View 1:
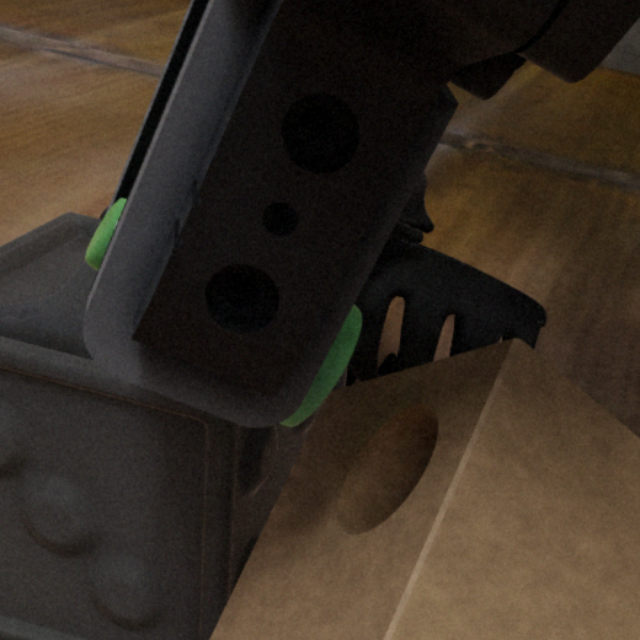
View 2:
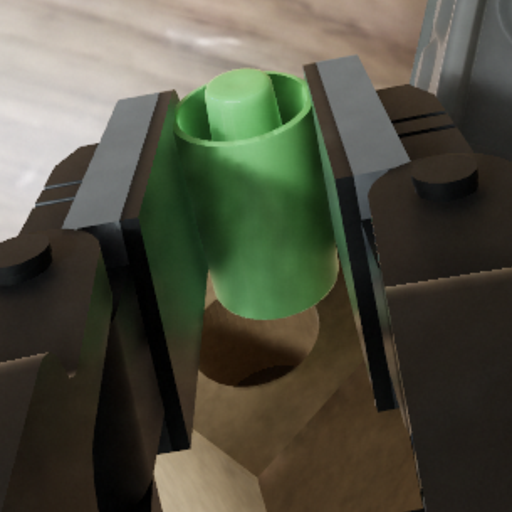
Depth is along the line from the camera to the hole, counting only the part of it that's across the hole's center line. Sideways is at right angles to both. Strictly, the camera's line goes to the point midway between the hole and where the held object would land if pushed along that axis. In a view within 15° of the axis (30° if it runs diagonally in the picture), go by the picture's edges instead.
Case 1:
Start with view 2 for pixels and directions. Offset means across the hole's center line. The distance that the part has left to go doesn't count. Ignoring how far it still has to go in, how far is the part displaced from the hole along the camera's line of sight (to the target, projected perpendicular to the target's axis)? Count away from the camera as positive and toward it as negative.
-4.4 mm

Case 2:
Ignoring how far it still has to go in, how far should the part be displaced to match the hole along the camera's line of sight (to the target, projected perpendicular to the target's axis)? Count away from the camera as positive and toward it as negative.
+4.4 mm

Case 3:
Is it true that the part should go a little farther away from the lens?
Yes

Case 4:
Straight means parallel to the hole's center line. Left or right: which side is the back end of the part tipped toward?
Right

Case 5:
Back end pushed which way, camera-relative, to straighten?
Toward the camera.

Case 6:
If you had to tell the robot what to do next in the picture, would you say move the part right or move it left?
I'd say move it left.

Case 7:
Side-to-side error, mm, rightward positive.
4.5 mm

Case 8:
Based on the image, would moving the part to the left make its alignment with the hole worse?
No
